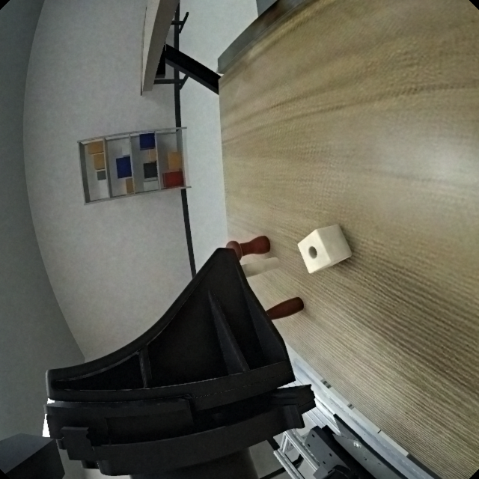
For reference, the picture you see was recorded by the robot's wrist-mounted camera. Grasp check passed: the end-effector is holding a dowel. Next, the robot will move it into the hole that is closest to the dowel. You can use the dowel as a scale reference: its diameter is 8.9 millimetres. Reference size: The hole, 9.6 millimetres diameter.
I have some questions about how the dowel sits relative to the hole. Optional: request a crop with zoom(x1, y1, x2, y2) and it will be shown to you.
zoom(230, 200, 360, 330)
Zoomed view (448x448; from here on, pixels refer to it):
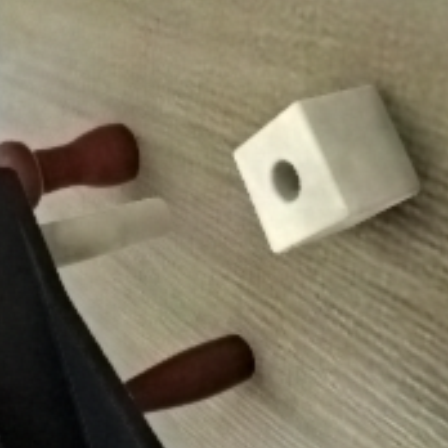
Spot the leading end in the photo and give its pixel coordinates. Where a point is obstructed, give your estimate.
[158, 217]
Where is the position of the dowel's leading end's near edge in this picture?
[172, 213]
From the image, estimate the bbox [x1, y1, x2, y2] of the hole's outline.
[269, 160, 298, 202]
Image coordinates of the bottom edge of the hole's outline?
[289, 202]
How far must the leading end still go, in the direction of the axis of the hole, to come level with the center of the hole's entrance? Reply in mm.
36 mm
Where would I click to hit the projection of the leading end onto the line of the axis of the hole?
[158, 218]
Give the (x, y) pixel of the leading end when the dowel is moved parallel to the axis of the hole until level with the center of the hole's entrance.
[283, 181]
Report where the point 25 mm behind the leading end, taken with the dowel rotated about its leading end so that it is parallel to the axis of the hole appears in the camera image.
[52, 246]
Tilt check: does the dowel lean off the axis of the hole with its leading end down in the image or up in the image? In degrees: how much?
0°
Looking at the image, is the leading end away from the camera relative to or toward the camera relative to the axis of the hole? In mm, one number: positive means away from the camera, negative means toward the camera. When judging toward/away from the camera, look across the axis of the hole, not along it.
0
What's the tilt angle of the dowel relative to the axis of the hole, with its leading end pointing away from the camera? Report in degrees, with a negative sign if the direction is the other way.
14
